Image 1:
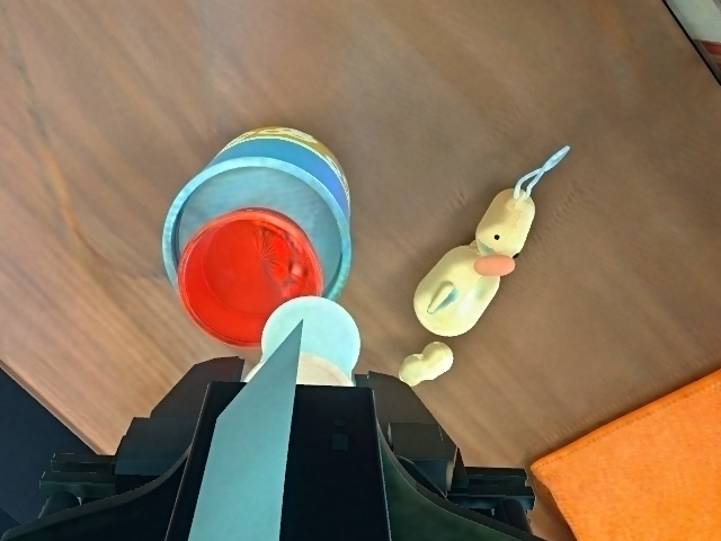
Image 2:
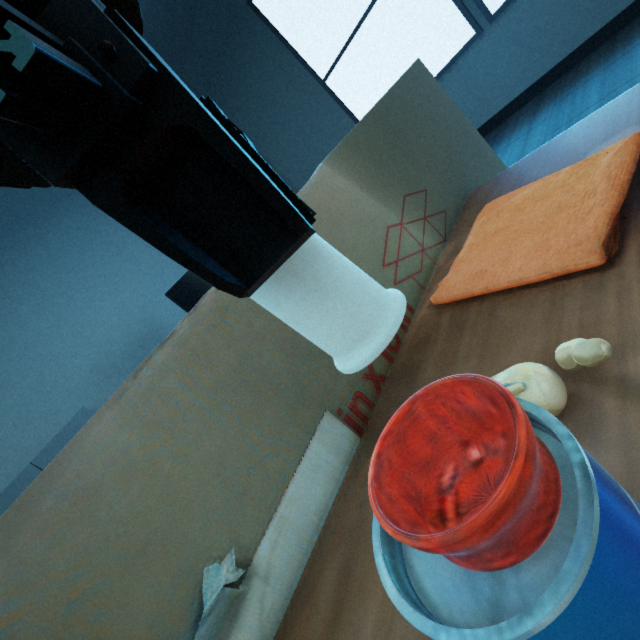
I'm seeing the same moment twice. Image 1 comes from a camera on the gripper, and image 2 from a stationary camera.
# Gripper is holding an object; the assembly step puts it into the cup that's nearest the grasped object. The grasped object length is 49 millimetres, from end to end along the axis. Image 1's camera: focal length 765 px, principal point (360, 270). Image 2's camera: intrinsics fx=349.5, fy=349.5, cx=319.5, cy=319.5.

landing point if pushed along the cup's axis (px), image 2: (428, 384)
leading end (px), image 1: (311, 342)
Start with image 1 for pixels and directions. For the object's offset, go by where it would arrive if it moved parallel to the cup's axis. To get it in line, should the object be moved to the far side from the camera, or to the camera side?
To the camera side, 4.2 mm.
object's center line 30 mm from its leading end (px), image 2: (290, 271)
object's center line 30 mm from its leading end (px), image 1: (303, 380)
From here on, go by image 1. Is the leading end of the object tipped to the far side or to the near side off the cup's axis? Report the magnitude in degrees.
far side, 4°
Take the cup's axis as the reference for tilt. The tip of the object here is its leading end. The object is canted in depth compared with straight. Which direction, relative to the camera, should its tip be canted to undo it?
Toward the camera
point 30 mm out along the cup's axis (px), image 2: (351, 377)
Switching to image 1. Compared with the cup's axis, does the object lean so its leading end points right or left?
right
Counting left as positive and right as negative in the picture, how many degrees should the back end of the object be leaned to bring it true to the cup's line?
-2°
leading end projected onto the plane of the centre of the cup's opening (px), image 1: (315, 310)
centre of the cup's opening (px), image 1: (250, 283)
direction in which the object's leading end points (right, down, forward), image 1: [0.00, -0.24, 0.97]
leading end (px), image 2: (371, 332)
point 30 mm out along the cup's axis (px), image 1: (237, 317)
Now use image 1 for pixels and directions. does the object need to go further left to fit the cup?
yes
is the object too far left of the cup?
no
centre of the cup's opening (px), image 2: (432, 445)
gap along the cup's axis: 25.8 mm
